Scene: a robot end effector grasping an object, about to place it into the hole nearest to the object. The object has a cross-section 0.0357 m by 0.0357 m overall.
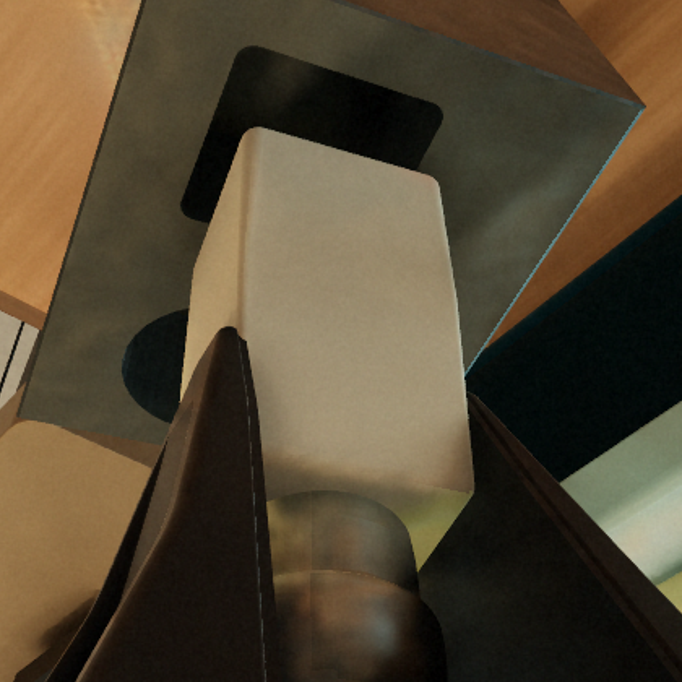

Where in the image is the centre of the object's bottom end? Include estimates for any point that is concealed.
(313, 227)
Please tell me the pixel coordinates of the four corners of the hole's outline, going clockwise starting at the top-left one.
(241, 40), (449, 108), (365, 265), (176, 214)
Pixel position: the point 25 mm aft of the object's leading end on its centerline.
(314, 335)
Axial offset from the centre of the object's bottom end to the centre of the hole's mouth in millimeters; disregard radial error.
3 mm
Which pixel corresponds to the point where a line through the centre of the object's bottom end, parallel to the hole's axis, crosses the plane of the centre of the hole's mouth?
(312, 215)
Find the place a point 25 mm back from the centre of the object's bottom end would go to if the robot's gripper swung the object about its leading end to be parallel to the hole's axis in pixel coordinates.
(318, 336)
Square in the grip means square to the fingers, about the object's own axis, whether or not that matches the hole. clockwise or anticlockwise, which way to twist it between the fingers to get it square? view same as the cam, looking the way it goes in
clockwise
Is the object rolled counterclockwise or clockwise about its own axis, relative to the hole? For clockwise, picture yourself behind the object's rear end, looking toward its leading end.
counterclockwise
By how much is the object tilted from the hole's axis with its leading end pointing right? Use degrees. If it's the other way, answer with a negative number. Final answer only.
1.3
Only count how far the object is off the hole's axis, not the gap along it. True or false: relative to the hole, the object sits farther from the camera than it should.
True
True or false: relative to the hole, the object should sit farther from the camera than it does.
False
